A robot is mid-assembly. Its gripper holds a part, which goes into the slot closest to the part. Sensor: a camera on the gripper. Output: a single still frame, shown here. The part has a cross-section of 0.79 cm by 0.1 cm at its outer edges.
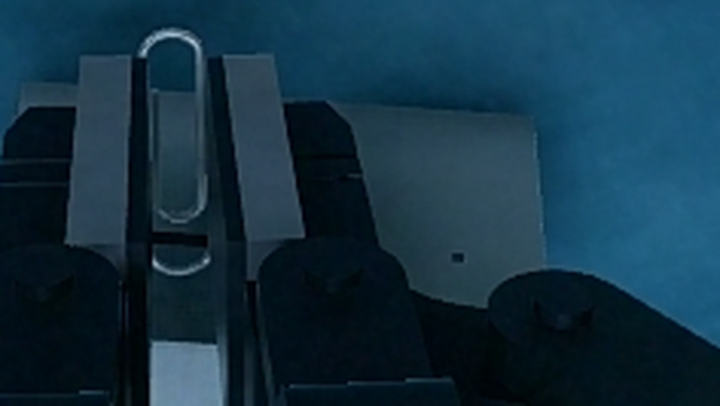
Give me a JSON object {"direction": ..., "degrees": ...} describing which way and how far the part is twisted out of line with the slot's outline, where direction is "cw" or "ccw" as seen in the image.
{"direction": "ccw", "degrees": 8}
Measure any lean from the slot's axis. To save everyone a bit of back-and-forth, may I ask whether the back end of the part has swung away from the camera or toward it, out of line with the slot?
Away
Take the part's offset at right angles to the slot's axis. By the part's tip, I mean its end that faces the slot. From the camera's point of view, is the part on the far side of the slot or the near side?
The near side
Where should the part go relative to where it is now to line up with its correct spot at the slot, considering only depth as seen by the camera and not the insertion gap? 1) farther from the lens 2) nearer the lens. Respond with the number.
1
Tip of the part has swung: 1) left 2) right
2
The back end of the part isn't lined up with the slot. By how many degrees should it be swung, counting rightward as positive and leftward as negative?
+2°
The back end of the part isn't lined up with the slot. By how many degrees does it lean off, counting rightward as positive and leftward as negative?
-2°
